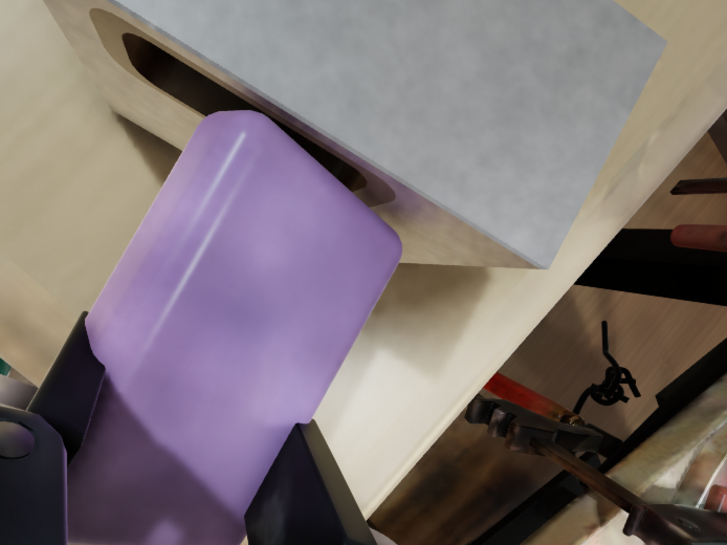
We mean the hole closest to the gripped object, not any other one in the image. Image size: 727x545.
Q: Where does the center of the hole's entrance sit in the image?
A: (246, 123)

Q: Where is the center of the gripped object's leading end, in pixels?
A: (320, 176)

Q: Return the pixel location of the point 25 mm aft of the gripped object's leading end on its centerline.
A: (258, 285)

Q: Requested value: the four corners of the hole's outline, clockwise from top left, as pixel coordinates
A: (115, 20), (377, 182), (340, 196), (134, 73)

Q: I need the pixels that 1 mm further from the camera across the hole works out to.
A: 1.6

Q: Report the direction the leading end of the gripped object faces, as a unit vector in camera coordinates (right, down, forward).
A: [0.50, -0.87, 0.03]

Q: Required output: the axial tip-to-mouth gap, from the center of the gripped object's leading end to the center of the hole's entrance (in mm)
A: 2

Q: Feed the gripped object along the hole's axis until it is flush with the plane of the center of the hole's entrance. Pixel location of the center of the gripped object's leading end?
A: (326, 167)

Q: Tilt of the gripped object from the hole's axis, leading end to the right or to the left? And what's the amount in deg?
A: 1° right

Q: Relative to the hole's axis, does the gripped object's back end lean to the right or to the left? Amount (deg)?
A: 1° left

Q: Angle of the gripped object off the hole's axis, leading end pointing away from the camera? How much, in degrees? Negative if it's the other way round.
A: 0

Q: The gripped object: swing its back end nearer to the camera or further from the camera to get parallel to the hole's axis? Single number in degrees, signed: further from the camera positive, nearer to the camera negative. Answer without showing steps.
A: 0

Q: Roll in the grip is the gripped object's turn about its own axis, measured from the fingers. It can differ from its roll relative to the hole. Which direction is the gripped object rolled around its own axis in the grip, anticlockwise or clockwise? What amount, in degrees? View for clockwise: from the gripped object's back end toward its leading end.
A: 19° clockwise

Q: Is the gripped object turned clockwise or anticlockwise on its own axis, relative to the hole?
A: clockwise

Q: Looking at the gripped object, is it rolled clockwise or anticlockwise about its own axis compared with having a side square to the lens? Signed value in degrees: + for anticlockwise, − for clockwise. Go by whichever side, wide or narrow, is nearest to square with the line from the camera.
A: -36
